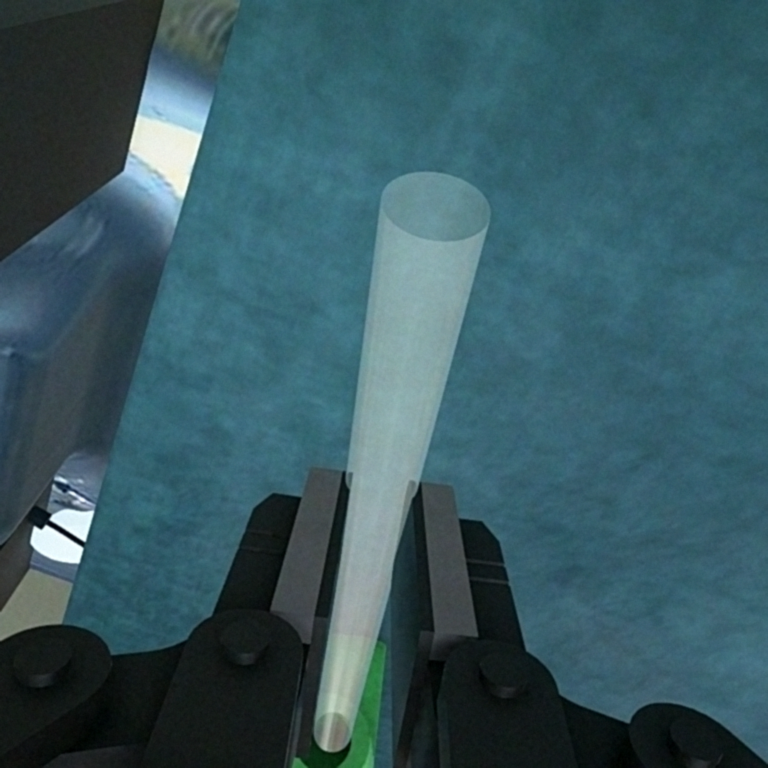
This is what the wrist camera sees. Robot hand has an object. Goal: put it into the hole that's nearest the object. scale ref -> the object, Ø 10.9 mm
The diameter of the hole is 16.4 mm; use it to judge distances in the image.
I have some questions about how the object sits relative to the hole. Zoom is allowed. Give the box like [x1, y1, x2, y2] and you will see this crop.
[270, 648, 390, 768]
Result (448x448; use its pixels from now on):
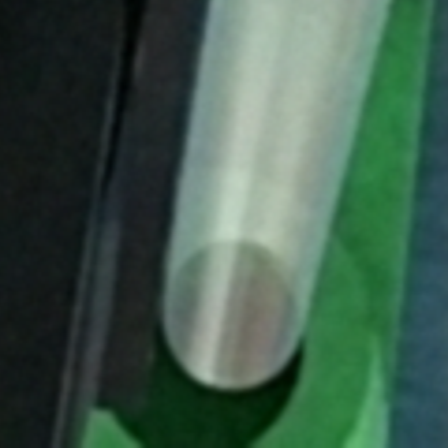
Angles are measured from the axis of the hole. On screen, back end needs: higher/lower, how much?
Lower, 2°
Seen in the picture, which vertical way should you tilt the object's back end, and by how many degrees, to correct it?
Down, 2°
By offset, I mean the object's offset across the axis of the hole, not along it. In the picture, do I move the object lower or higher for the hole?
Move it lower in the picture.
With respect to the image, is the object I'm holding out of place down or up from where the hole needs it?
up
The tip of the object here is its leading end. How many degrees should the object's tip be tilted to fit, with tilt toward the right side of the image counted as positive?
7°
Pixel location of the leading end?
[234, 313]
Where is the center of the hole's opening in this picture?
[199, 346]
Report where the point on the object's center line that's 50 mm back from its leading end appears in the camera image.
[275, 100]
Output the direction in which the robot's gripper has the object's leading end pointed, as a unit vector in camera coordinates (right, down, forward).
[-0.11, 0.63, 0.77]
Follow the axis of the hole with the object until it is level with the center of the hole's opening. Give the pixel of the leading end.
[238, 325]
